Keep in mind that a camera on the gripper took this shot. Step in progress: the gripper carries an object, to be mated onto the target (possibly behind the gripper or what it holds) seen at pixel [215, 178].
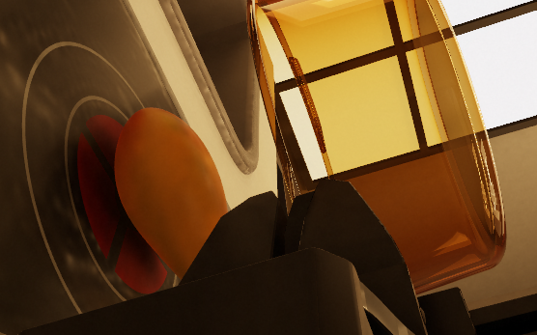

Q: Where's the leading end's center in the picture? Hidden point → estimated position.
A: (306, 157)
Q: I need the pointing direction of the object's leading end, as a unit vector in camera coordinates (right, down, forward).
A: [-0.94, 0.29, 0.18]
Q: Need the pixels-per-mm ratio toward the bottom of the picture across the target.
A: 3.8
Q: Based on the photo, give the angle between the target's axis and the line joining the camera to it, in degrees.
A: 75°
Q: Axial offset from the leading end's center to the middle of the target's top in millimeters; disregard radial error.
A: 24.9 mm
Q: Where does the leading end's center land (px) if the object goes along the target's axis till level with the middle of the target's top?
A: (216, 184)
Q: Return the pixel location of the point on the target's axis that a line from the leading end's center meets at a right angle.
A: (305, 151)
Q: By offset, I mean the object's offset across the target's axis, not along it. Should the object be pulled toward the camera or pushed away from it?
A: pushed
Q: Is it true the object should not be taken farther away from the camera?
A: No
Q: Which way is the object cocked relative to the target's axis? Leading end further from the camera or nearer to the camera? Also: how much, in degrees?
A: 0°
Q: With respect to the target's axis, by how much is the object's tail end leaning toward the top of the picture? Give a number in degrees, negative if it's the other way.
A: 1
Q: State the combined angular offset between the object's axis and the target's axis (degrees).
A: 1°
